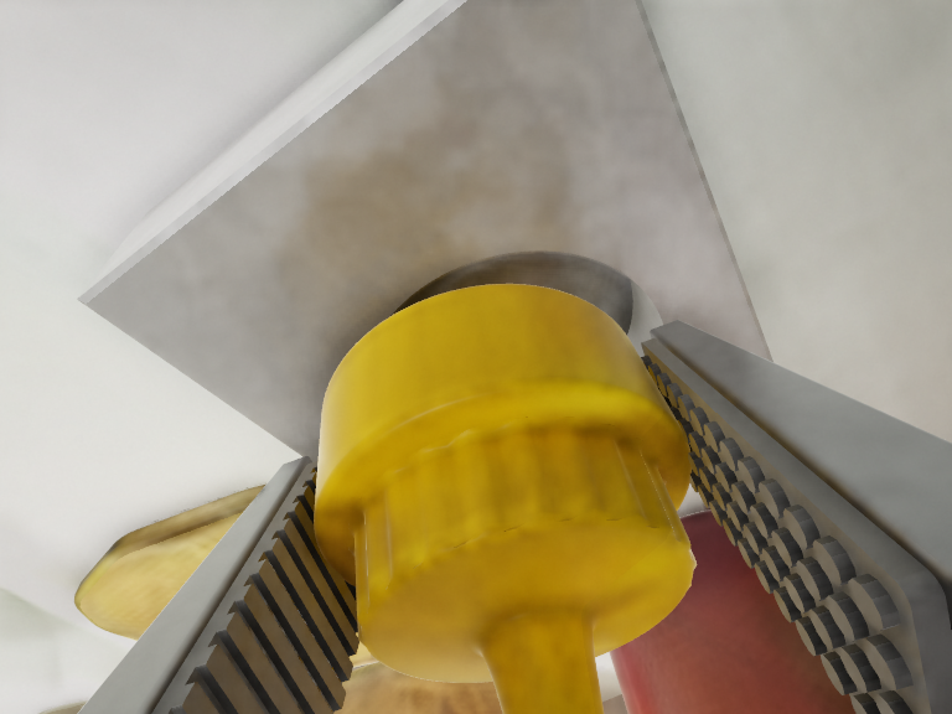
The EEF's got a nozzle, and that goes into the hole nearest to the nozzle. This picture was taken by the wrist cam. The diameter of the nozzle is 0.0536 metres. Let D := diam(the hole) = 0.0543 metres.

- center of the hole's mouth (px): (517, 389)
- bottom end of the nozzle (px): (485, 416)
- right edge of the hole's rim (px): (667, 352)
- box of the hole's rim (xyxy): [361, 251, 666, 487]
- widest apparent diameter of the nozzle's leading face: 321 px
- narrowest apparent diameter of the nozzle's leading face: 220 px
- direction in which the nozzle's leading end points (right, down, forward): [-0.16, -0.65, 0.75]
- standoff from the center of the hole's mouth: 5.1 mm
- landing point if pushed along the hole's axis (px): (481, 395)
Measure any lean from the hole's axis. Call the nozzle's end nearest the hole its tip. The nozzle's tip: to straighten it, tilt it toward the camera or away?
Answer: Away, by 2.5°.
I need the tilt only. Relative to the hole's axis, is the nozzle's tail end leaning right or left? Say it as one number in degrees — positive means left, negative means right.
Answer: -1.0
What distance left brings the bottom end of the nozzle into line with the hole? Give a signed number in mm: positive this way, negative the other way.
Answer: -6.5
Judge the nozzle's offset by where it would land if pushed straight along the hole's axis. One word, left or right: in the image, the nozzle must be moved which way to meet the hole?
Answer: right
